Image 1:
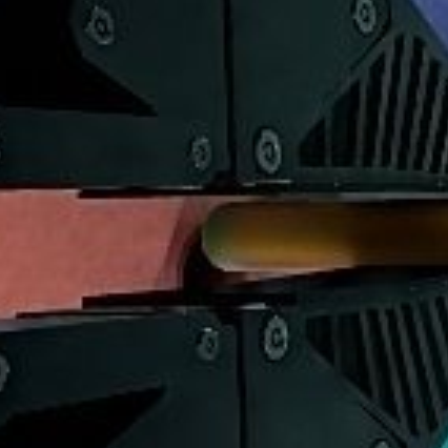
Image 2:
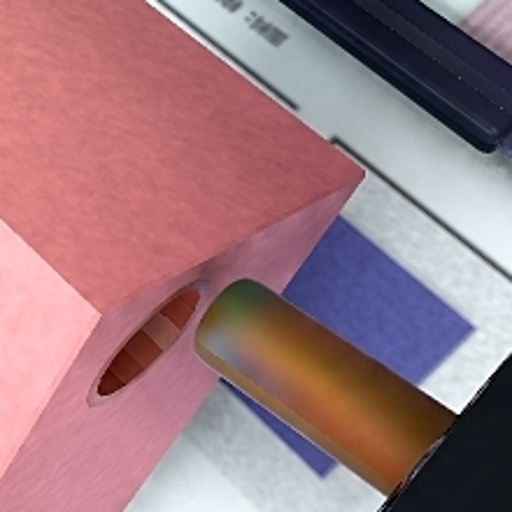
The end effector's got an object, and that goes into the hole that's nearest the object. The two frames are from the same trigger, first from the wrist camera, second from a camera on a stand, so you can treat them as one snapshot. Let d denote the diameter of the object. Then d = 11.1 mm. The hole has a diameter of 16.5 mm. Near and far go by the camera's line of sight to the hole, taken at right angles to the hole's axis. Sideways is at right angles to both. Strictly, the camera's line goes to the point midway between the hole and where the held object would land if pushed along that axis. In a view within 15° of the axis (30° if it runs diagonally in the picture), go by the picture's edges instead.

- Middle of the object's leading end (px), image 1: x=221, y=236
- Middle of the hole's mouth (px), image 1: x=213, y=279
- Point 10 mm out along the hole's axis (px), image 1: x=271, y=282
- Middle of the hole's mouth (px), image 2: x=149, y=343
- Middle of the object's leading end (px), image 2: x=217, y=312
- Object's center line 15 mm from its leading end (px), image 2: x=332, y=393
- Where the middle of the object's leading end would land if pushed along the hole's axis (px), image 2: x=196, y=294
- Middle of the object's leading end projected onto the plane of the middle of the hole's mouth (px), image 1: x=202, y=235

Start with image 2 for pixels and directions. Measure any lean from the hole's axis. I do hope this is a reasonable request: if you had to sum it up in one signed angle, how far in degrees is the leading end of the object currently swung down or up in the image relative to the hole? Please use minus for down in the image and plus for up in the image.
-7°

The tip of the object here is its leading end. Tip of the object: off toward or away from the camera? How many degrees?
Away, 5°

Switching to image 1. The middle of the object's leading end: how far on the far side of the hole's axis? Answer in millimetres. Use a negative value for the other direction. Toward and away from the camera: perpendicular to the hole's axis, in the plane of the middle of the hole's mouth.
-3.6

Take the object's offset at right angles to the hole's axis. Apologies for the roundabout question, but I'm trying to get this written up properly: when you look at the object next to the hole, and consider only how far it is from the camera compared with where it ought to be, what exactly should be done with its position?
Move it farther from the camera

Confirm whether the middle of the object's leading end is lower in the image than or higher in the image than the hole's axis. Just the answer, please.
Higher

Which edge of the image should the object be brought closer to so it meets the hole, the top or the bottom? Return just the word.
bottom
